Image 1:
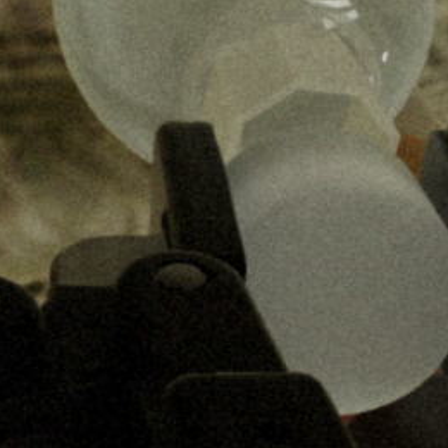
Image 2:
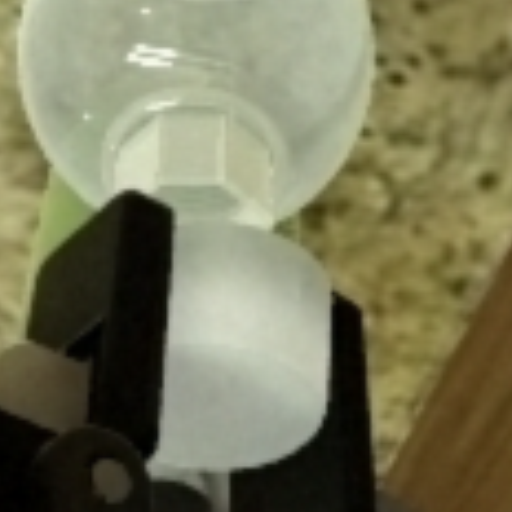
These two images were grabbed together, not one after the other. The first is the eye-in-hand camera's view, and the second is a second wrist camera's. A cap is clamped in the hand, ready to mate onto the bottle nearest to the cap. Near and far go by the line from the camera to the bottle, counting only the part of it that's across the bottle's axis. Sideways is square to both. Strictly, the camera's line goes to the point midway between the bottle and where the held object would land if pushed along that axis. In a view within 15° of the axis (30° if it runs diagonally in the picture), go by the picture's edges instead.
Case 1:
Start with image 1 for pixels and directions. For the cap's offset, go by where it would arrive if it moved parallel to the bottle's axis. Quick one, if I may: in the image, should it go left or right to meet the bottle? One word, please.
right
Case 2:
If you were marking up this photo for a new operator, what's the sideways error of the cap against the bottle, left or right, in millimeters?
Left, 3.7 mm
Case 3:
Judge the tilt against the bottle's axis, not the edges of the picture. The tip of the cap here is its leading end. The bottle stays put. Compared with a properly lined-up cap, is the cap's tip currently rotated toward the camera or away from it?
The tip is rotated 12° away from the camera.
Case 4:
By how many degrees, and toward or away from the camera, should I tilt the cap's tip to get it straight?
12 degrees, toward the camera.
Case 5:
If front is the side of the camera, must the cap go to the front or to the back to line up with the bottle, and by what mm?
To the front, 2.4 mm.
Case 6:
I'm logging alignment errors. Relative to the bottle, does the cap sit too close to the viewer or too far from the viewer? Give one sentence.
It sits too far from the viewer.
